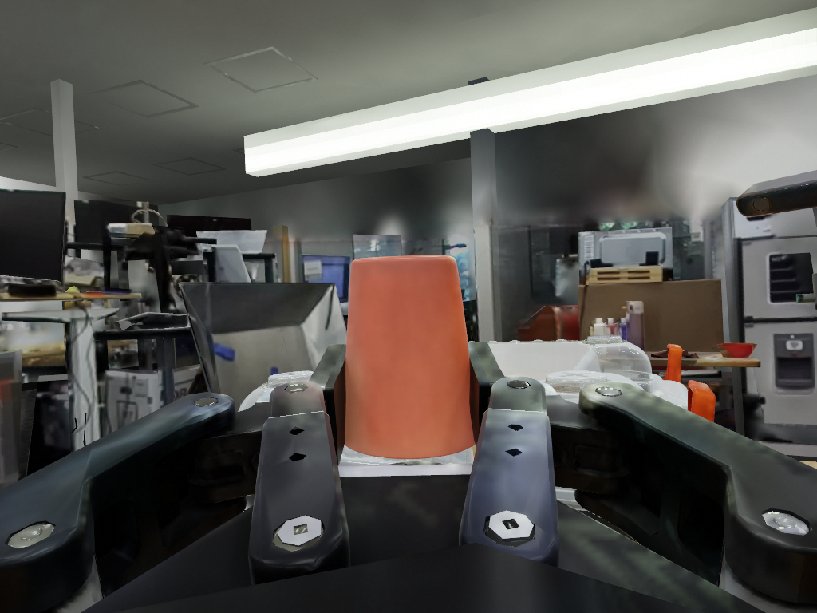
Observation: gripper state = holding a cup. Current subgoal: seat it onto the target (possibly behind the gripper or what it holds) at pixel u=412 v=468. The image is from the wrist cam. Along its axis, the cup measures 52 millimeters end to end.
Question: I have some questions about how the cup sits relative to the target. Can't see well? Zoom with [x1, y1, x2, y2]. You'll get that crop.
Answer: [220, 190, 600, 570]
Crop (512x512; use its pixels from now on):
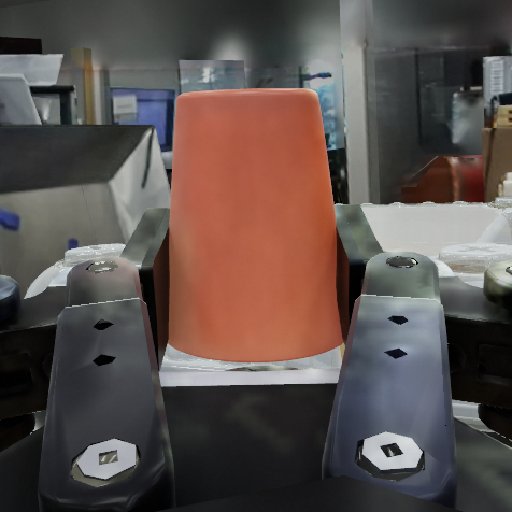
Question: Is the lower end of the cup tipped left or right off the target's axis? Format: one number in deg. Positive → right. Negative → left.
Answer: 0
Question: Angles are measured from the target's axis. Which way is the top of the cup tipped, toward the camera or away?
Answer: toward
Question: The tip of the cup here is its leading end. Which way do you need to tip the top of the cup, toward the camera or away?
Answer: away
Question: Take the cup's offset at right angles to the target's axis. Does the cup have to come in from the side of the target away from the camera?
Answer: No
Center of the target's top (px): (259, 375)
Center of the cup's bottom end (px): (256, 332)
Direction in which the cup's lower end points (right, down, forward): [0.04, 1.00, 0.07]
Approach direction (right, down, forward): [0.04, 1.00, 0.01]
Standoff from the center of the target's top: 10.2 mm
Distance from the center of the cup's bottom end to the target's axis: 2.4 mm
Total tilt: 3°
